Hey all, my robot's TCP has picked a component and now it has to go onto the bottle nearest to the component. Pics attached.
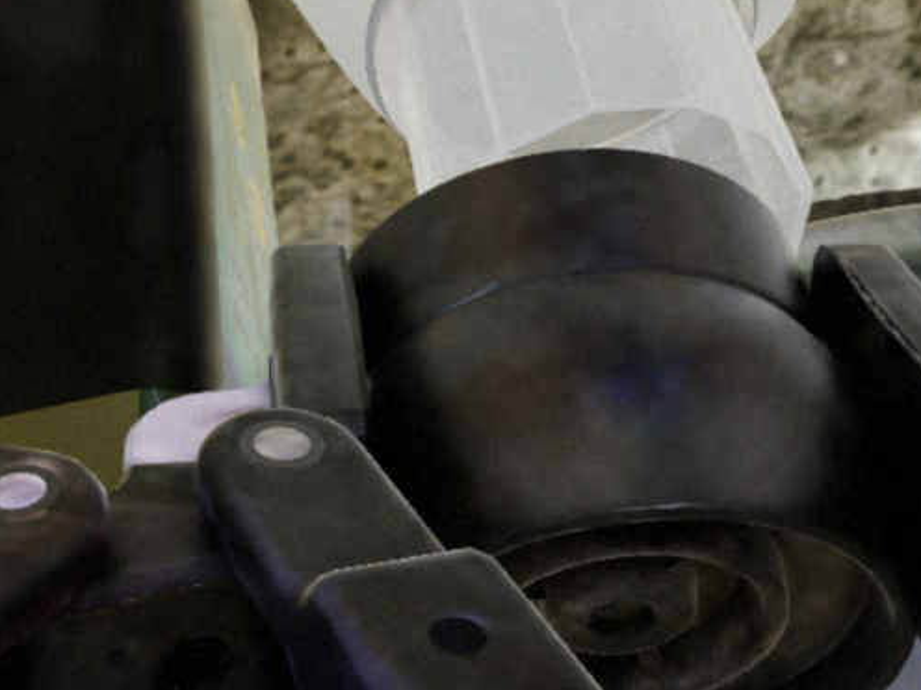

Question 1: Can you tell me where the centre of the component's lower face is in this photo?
(560, 311)
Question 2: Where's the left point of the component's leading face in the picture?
(336, 359)
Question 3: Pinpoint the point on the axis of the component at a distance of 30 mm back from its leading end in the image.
(612, 571)
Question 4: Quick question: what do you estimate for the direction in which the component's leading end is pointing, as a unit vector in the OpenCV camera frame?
[-0.02, -0.68, 0.73]
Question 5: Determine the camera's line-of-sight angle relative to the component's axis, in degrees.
51°
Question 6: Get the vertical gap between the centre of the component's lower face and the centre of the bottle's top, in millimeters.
13 mm
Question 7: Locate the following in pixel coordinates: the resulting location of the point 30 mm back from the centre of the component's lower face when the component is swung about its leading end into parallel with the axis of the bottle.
(626, 567)
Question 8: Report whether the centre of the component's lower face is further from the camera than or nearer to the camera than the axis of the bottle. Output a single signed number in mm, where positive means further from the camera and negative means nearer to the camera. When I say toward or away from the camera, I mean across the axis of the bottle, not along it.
-6
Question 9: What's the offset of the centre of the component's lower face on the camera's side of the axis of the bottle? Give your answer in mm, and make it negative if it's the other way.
6
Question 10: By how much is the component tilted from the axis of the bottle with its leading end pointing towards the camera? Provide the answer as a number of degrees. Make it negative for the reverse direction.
0
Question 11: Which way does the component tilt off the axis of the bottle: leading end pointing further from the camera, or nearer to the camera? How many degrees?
0°
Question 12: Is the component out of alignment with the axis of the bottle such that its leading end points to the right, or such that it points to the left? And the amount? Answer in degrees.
Right, 2°
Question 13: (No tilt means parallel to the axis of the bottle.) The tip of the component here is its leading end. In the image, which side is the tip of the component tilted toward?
Right
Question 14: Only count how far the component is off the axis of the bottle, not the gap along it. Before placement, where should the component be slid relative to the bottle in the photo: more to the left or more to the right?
It should be slid more to the right.
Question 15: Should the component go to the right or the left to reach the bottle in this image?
The right
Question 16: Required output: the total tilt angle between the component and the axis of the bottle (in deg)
3°
